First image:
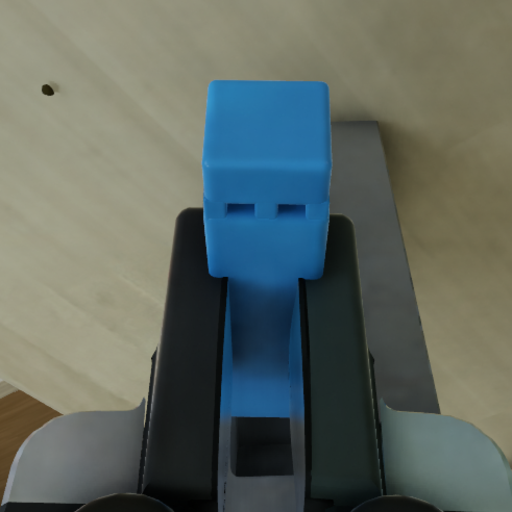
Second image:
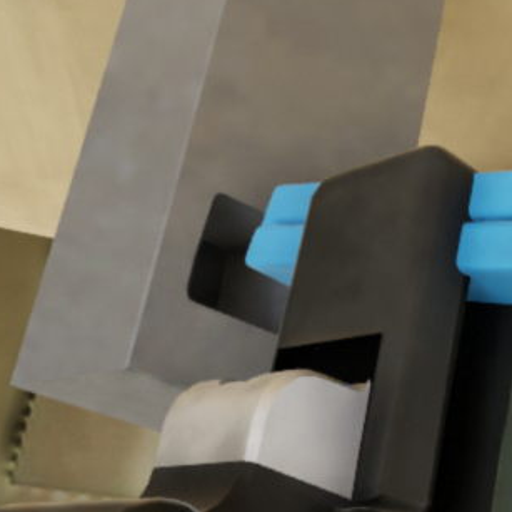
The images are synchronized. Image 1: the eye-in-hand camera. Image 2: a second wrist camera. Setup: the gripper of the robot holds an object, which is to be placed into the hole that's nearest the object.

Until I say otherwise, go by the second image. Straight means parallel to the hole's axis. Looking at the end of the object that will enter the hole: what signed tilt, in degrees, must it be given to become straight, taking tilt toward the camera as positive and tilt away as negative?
5°
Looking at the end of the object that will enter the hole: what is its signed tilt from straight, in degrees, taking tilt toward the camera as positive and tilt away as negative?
-5°
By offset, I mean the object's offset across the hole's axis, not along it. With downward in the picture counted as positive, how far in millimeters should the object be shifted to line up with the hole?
+1.6 mm
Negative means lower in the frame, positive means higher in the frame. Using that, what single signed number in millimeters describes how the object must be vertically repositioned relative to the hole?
-1.6 mm
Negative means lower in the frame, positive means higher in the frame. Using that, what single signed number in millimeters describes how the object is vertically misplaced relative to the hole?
+1.6 mm
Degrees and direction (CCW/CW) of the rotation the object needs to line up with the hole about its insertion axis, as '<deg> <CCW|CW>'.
3 CCW
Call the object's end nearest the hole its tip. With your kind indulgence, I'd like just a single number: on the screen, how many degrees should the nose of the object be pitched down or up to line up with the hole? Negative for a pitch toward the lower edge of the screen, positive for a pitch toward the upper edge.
-9°
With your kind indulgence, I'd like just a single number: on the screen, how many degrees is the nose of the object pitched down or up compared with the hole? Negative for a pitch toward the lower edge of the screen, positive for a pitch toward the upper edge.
+9°
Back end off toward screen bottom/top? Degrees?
Toward screen bottom, 9°
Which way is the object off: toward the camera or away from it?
Toward the camera, 2.2 mm.
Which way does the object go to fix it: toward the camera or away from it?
Away from the camera, 2.2 mm.
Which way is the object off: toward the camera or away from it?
Toward the camera, 2.2 mm.
